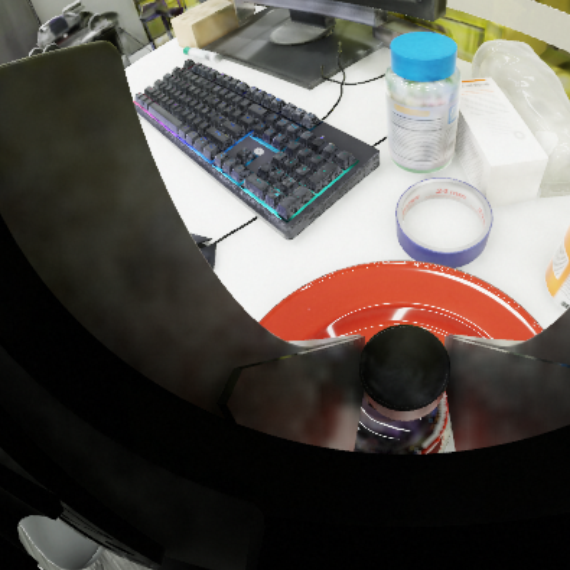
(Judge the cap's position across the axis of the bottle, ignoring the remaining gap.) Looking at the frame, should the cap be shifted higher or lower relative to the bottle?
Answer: Higher
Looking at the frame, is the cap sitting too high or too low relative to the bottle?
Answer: Too low
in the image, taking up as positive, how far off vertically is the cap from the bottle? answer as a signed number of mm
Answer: -2.9 mm
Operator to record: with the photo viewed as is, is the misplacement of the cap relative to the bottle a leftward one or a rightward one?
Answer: Rightward
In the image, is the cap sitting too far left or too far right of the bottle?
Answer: Right
